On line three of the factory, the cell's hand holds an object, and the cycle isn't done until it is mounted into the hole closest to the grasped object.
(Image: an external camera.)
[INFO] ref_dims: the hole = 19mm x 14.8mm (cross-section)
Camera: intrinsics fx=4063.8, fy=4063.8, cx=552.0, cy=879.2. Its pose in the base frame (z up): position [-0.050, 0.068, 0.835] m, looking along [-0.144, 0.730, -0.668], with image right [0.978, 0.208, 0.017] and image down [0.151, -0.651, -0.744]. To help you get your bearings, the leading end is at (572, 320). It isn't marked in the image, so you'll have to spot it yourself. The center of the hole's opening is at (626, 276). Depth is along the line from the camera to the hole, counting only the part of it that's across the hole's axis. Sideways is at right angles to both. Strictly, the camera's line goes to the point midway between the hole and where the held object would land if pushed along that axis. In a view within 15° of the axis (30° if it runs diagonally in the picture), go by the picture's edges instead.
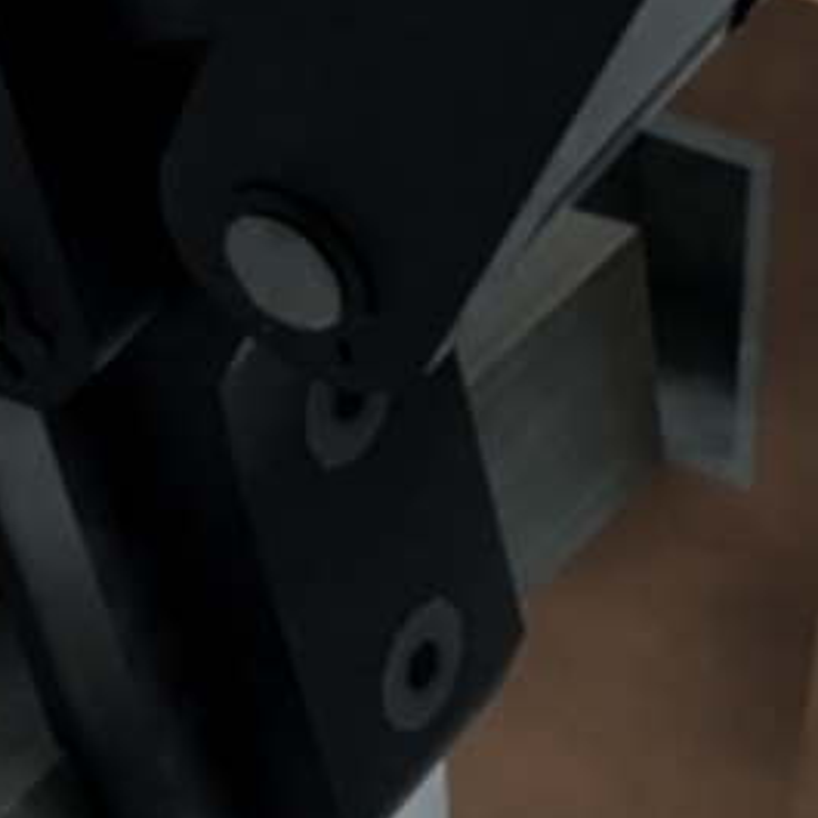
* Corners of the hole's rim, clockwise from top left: (515, 84), (750, 168), (733, 462), (512, 375)
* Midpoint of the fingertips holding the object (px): (176, 749)
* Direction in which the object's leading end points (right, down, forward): [0.55, -0.59, 0.59]
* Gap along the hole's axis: 5.6 mm
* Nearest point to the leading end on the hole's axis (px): (570, 323)
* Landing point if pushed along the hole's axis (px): (628, 273)

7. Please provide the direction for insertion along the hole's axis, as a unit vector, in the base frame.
[0.36, 0.93, 0.00]

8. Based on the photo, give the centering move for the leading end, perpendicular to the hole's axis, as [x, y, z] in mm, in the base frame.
[-0.1, 0.0, -0.2]

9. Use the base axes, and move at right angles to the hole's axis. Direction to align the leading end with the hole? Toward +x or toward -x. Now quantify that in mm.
0.1 mm -x

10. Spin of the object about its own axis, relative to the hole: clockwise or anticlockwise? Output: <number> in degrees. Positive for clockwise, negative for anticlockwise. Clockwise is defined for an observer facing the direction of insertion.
-6

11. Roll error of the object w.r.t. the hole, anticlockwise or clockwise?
Anticlockwise

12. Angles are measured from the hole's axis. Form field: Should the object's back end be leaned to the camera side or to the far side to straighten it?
The back end should be leaned 3° to the camera side.

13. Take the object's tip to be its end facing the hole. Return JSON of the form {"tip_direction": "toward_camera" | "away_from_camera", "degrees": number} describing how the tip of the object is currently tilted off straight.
{"tip_direction": "toward_camera", "degrees": 3}
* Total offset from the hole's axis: 0.2 mm
